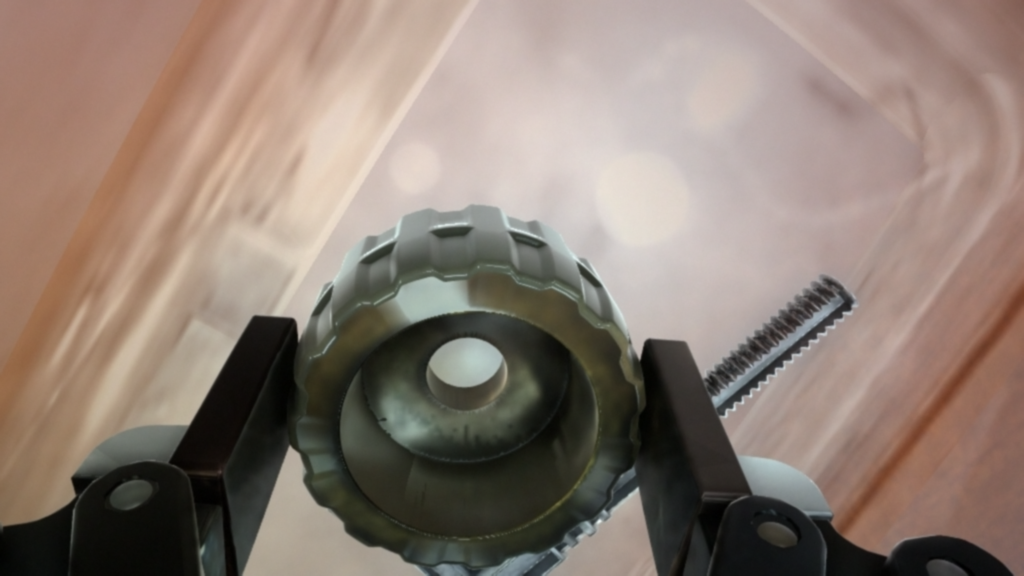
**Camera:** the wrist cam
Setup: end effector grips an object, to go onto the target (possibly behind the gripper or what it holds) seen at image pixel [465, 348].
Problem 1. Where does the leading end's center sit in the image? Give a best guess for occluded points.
(465, 351)
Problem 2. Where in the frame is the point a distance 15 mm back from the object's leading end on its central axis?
(468, 388)
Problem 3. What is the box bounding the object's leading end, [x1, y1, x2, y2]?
[310, 203, 614, 478]
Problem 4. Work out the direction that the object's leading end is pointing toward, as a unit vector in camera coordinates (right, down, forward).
[-0.10, -0.35, 0.93]
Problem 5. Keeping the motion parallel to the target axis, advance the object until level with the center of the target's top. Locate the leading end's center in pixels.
(465, 346)
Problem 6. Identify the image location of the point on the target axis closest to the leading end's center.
(465, 354)
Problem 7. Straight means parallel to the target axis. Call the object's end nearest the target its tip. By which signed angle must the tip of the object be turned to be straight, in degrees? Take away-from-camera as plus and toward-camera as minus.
+4°
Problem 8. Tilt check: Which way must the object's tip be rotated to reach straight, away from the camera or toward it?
The tip must be rotated 4° away from the camera.
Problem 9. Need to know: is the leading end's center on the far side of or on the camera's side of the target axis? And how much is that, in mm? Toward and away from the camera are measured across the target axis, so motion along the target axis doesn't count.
0.5 mm to the camera's side
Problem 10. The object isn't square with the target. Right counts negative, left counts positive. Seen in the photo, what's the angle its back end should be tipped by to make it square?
2°
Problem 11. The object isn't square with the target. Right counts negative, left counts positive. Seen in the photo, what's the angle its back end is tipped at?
-2°
